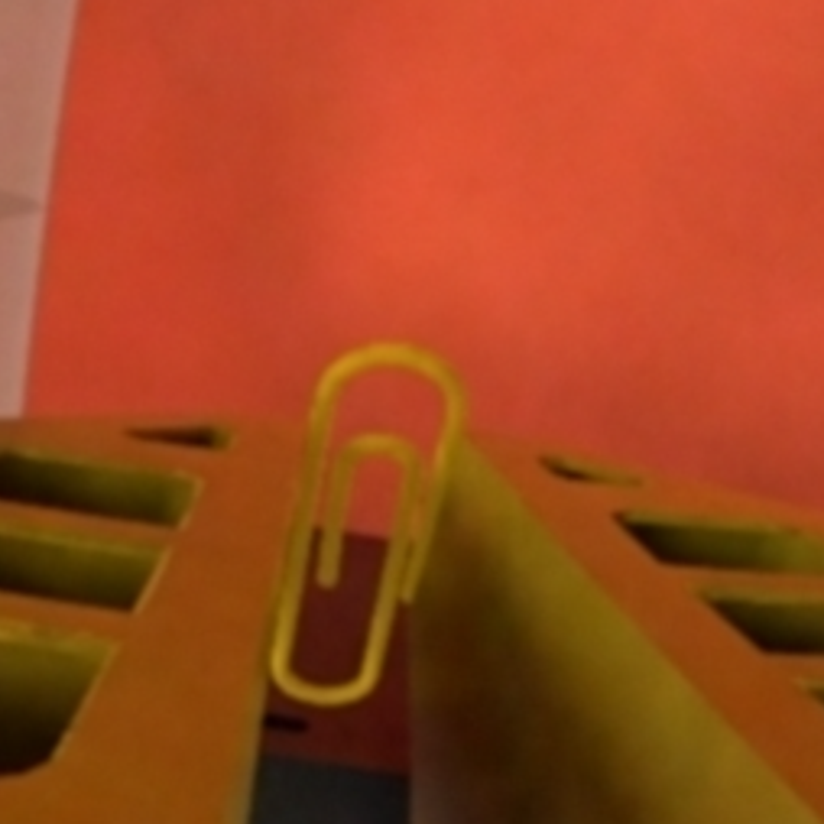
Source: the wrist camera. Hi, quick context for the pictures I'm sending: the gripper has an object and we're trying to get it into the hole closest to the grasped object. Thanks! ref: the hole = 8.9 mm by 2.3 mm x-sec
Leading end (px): (319, 699)
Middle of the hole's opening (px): (252, 717)
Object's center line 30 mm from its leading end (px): (374, 408)
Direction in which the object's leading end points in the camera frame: [-0.14, 0.83, 0.54]
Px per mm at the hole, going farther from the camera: 6.5
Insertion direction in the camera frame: [-0.16, 0.98, 0.12]
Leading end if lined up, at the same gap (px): (256, 688)
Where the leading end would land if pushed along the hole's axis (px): (314, 729)

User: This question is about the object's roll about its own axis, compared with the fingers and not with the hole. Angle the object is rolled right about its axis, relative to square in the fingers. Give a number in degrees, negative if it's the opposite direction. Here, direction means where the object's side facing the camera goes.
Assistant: -1

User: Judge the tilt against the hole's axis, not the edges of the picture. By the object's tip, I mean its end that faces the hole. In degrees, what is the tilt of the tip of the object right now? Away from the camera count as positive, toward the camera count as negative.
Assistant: +26°
